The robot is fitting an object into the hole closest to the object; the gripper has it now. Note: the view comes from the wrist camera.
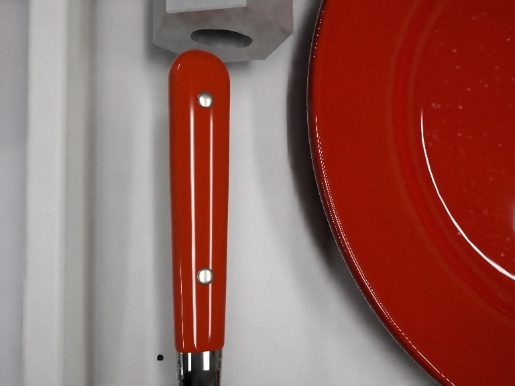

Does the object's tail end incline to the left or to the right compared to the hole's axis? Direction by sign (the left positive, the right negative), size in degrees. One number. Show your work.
Leading end at (199, 50)
50 mm back along its center line: (199, 216)
If it were straight, that would be at (199, 216)
The difference has a component of 0.1 px to the left
At about 3.46 px/mm, that's 0.1 / 3.46 = 0.0 mm
Its tail end leans asin(0.0 / 50) = 0° that way
Final answer: 0
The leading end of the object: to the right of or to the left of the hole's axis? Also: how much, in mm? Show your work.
Leading end at (199, 50), hole at (221, 39)
Gap along the axis ≈ 7.3 mm
Pushed straight in, it lands at (199, 27)
Its miss has a component of 22.1 px to the left
Scale that way ≈ 3.22 px/mm
Offset = 22.1 / 3.22 = 6.9 mm
Final answer: 6.9 mm left
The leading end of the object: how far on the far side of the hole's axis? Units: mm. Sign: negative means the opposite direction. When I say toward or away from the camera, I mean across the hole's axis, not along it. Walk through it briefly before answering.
Leading end at (199, 50), hole at (221, 39)
Gap along the axis ≈ 7.3 mm
Pushed straight in, it lands at (199, 27)
Its miss has a component of 10.6 px nearer to the camera
Scale that way ≈ 1.39 px/mm
Offset = 10.6 / 1.39 = 7.6 mm
Final answer: -7.6
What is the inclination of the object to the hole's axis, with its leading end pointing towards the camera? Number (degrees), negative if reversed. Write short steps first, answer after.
If it were straight, the object would be seen about 68° from end-on
It's seen about 67° from end-on
Its tail end leans 68 - 67 = 1° nearer to the camera, so its leading end points further from the camera
Final answer: -1
